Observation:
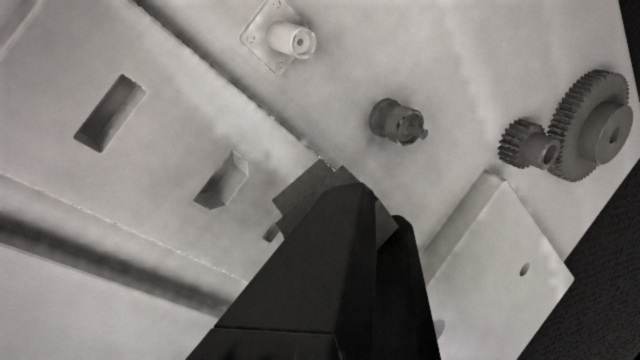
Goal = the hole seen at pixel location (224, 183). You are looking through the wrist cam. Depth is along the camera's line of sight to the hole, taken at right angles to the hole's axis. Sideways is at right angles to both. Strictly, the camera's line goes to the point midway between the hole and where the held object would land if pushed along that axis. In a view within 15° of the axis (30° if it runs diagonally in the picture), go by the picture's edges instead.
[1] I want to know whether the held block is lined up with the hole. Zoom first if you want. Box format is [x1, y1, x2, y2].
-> [110, 50, 350, 290]
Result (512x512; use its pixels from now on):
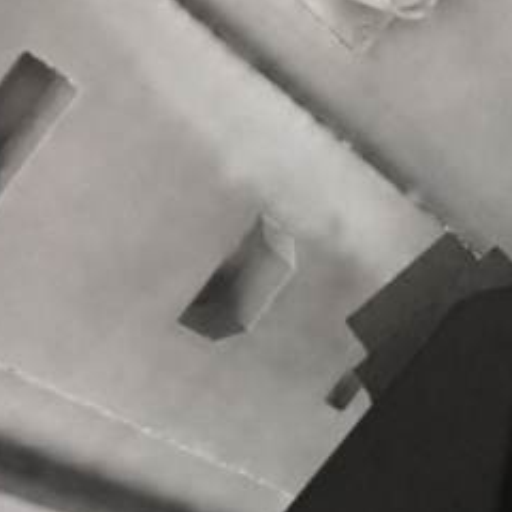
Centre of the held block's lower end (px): (414, 294)
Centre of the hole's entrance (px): (244, 284)
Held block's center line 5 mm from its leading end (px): (431, 315)
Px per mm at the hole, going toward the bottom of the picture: 7.1
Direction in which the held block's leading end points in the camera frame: [-0.43, -0.47, 0.77]
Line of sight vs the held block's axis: 39 deg
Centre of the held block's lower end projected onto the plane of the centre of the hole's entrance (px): (315, 217)
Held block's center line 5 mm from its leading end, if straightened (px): (436, 311)
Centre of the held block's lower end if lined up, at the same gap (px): (333, 375)
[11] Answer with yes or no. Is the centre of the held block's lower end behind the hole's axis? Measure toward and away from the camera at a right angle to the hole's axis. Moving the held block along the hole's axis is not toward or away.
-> Yes
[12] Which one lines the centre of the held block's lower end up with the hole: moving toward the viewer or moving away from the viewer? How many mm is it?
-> Toward, 1.1 mm
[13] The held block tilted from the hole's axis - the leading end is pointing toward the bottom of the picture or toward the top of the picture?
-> Up
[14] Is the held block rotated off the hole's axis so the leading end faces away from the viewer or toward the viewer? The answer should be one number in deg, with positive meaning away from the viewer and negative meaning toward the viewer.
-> 1
